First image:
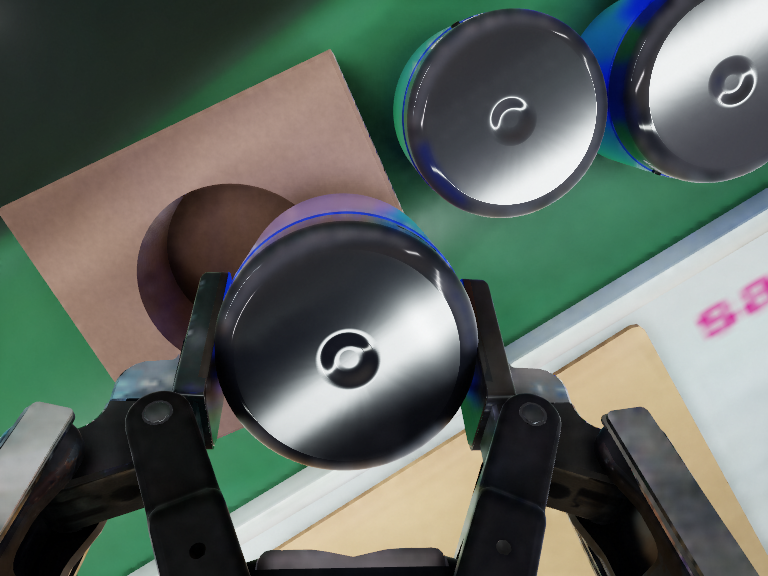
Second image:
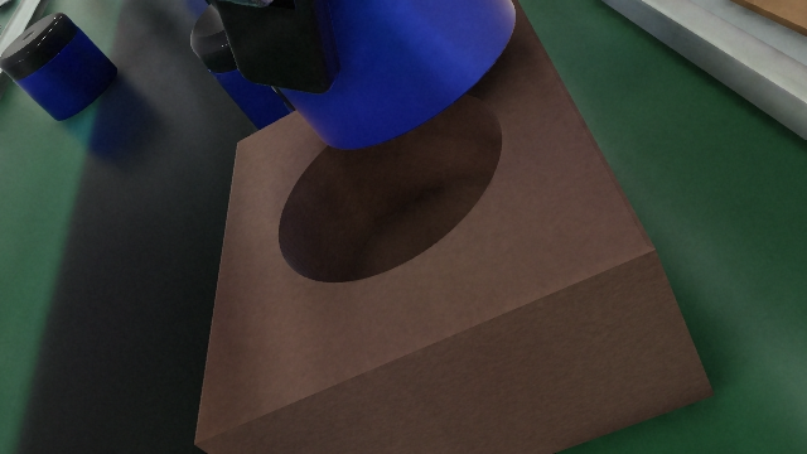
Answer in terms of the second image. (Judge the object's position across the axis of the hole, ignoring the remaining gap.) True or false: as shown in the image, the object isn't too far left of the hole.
True
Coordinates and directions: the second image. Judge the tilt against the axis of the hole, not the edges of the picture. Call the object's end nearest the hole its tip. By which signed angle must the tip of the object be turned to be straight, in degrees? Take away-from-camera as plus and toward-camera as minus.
+4°
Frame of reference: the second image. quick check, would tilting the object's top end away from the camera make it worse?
yes
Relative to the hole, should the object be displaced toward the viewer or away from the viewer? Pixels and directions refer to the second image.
Toward the viewer
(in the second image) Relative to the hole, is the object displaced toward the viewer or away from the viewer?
Away from the viewer
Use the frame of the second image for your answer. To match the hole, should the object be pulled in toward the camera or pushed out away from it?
Pulled in
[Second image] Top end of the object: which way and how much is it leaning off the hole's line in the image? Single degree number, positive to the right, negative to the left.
-2°
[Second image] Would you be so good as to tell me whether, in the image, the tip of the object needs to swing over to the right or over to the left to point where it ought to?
It needs to swing 2° over to the left.
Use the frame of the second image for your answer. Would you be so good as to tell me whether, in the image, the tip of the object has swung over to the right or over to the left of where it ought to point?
It has swung 2° over to the right.
